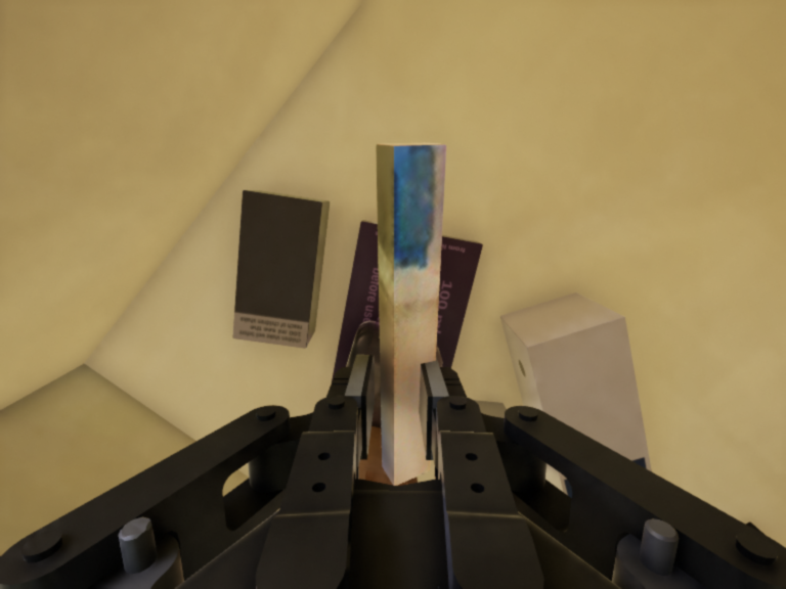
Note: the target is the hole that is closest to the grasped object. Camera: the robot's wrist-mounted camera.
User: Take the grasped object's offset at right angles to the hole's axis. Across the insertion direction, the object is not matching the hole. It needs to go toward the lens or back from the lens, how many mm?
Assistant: Toward the lens, 7.9 mm.
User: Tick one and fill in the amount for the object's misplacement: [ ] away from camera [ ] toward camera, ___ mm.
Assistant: Away from camera, 7.9 mm
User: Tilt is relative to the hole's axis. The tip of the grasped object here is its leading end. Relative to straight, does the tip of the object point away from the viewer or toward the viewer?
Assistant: away
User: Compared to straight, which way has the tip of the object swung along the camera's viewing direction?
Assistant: Away from the camera
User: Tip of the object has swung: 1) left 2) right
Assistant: 2
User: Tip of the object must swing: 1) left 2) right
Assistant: 1
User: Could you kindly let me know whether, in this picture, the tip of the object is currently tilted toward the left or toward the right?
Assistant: The tip is tilted toward the right.
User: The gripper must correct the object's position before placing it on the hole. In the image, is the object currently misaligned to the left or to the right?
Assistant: To the right
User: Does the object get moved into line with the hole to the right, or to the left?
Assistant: left
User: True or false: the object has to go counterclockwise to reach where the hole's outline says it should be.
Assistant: False.
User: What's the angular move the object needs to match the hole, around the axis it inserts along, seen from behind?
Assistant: 27 degrees clockwise
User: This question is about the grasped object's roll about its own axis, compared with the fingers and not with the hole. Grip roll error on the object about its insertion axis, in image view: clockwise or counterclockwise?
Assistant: counterclockwise
